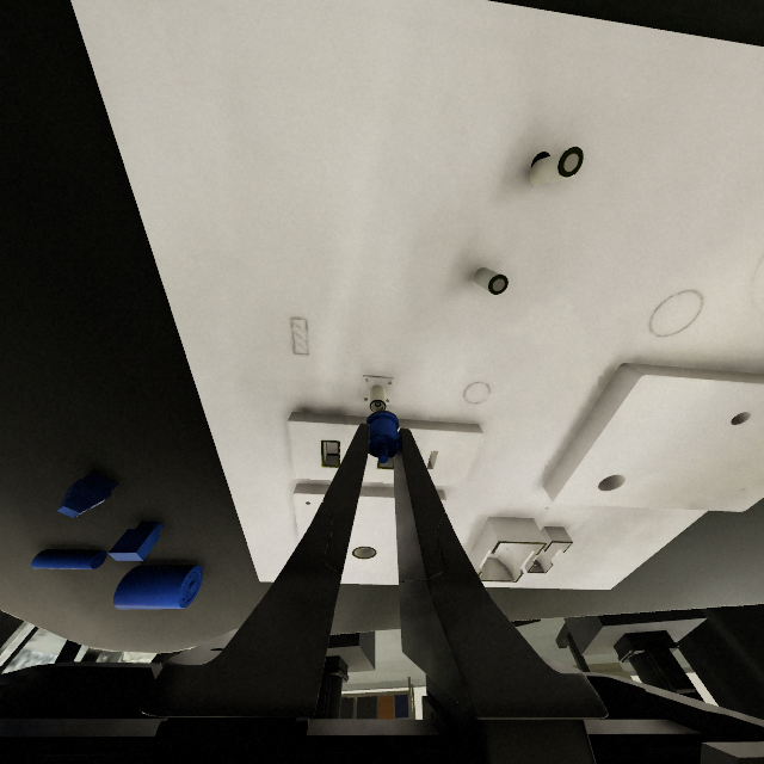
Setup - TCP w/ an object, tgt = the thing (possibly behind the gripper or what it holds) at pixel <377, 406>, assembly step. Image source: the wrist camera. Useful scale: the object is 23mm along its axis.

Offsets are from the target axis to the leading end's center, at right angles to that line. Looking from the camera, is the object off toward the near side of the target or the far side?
Near side
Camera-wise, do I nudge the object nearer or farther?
farther
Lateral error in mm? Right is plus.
2.1 mm
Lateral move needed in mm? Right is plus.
-2.1 mm
